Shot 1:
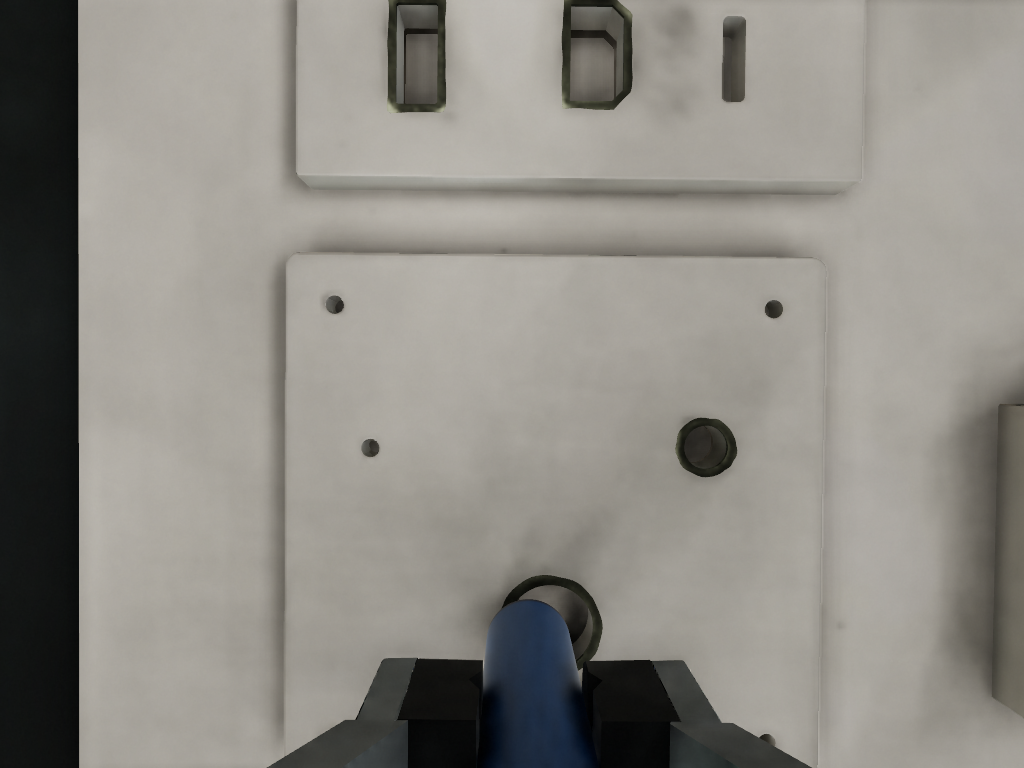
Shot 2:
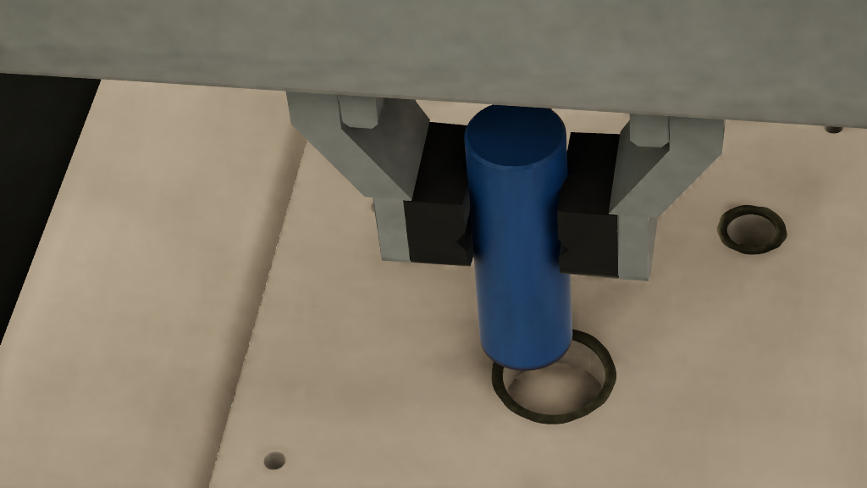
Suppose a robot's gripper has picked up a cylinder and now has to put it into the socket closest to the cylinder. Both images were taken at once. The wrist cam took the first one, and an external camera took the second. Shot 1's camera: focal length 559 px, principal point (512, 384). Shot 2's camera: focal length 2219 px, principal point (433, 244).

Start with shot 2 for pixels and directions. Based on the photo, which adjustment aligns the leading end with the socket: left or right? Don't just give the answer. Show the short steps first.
Leading end at (526, 337), socket at (553, 374)
Gap along the axis ≈ 7.9 mm
Pushed straight in, it lands at (527, 366)
Its miss has a component of 25.8 px left
Scale that way ≈ 5.73 px/mm
Offset = 25.8 / 5.73 = 4.5 mm
So: Right
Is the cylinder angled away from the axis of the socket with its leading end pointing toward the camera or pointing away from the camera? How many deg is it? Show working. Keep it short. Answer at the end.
Leading end at (526, 337)
30 mm back along its center line: (519, 216)
If it were straight, that would be at (519, 218)
The difference has a component of 1.2 px away from the camera
At about 4.49 px/mm, that's 1.2 / 4.49 = 0.3 mm
Its tail end leans asin(0.3 / 30) = 1° that way, so its leading end points toward the camera
So: Toward, 1 deg
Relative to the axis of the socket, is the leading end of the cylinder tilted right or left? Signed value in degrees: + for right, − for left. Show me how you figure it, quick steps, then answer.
Leading end at (526, 337)
30 mm back along its center line: (519, 216)
If it were straight, that would be at (519, 218)
The difference has a component of 0.4 px right
At about 6.16 px/mm, that's 0.4 / 6.16 = 0.1 mm
Its tail end leans asin(0.1 / 30) = 0° that way
So: 0
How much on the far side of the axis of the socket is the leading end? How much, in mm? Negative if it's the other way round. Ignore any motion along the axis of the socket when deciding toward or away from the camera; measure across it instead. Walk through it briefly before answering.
Shot 2: leading end at (526, 337), socket at (553, 374)
Shot 1: leading end at (528, 639), socket at (550, 628)
Let g be the gap along the axis, d the offset away from shot 2's camera, and s the offset to the right in shot 2
s ≈ -4.5 mm
In shot 2 it looks 6.6 mm out along the axis: 0.63 g + 0.78 d + 0.01 s = 6.6
In shot 1 it looks 1.4 mm out along the axis: 0.42 g - 0.91 d = 1.4
Solving: g = 7.9 mm, d = 2.1 mm
So: 2.1
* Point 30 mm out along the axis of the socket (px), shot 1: (563, 716)
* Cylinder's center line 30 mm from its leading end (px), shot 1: (534, 739)
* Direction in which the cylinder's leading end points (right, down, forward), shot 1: [0.00, -0.01, 1.00]
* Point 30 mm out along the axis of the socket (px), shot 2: (549, 258)
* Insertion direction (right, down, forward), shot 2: [0.07, 0.68, 0.73]
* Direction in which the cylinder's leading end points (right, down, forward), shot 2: [0.06, 0.68, 0.73]
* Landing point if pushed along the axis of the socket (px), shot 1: (526, 621)
